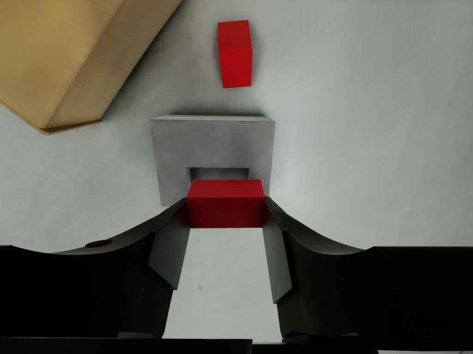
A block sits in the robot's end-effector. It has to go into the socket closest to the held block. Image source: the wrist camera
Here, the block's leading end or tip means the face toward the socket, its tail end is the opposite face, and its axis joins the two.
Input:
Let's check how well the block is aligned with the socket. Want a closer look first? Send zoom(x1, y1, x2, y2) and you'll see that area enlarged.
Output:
zoom(150, 120, 300, 270)
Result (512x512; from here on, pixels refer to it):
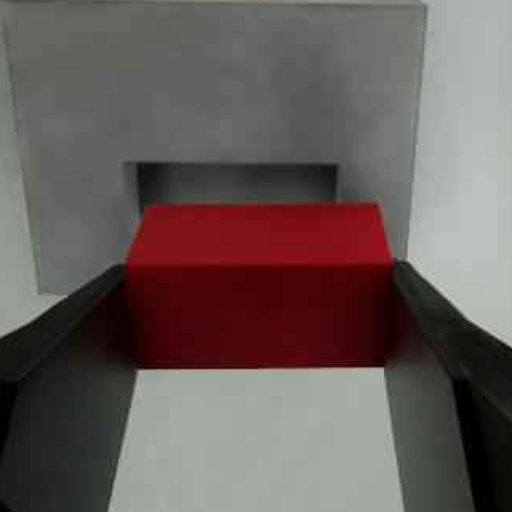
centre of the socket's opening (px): [233, 215]
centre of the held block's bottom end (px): [264, 251]
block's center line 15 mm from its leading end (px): [261, 289]
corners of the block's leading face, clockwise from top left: [146, 203], [378, 201], [373, 296], [157, 298]
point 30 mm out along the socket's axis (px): [223, 271]
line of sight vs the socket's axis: 24°
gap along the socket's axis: 19.4 mm
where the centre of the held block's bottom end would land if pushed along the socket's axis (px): [266, 217]
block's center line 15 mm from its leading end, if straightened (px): [262, 283]
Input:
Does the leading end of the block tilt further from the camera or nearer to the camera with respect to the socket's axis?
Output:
nearer
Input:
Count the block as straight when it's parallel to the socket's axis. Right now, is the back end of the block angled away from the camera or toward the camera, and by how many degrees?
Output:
Away from the camera, 5 degrees
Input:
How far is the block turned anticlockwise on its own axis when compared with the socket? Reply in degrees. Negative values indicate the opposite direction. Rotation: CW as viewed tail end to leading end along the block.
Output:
+1
